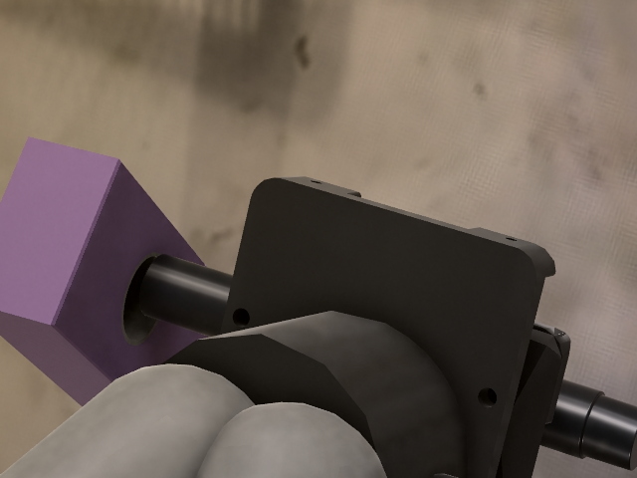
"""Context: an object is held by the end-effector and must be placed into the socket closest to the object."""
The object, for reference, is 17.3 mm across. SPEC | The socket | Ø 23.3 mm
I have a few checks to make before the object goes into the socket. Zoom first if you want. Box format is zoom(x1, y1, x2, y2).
zoom(70, 190, 280, 400)
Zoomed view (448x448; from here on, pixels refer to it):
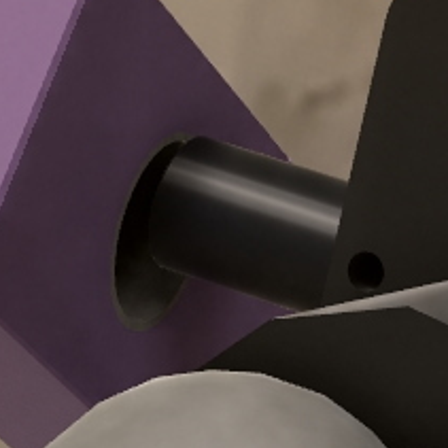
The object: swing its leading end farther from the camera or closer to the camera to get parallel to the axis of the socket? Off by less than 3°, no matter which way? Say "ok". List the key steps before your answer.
Leading end at (183, 201)
10 mm back along its center line: (252, 224)
If it were straight, that would be at (254, 220)
The difference has a component of 0.6 px closer to the camera
At about 3.26 px/mm, that's 0.6 / 3.26 = 0.2 mm
Its rear end leans asin(0.2 / 10) = 1° that way, so its leading end points farther from the camera
=> ok
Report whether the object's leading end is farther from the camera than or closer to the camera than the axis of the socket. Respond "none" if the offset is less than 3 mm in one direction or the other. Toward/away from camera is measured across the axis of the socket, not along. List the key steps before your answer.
Leading end at (183, 201), socket at (161, 231)
Gap along the axis ≈ 0.8 mm
Pushed straight in, it lands at (177, 200)
Its miss has a component of 8.0 px farther from the camera
Scale that way ≈ 3.38 px/mm
Offset = 8.0 / 3.38 = 2.4 mm
=> none
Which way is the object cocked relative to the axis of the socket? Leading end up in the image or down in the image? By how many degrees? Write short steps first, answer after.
Leading end at (183, 201)
10 mm back along its center line: (252, 224)
If it were straight, that would be at (254, 220)
The difference has a component of 3.7 px down in the image
At about 8.05 px/mm, that's 3.7 / 8.05 = 0.5 mm
Its rear end leans asin(0.5 / 10) = 3° that way, so its leading end points up in the image
=> up, 3°
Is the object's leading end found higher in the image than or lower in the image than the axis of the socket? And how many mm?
higher, 4.3 mm
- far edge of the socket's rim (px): (198, 241)
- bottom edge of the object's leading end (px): (162, 268)
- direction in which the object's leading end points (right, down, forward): [-0.89, -0.27, 0.37]
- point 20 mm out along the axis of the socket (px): (303, 270)
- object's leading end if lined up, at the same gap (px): (167, 233)
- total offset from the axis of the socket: 4.9 mm
